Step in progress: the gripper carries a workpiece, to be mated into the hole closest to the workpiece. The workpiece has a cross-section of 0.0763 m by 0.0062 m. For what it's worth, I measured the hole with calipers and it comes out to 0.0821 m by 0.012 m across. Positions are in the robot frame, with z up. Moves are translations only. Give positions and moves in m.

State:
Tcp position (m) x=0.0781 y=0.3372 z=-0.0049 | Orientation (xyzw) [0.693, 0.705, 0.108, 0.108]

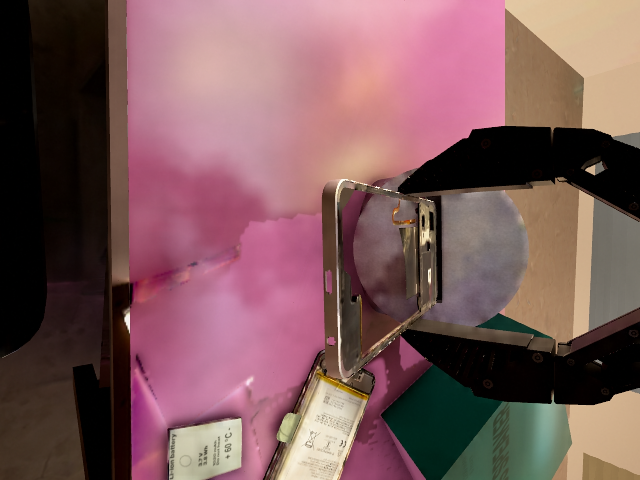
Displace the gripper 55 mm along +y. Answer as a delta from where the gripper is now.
x=0.0000 y=0.0550 z=0.0000
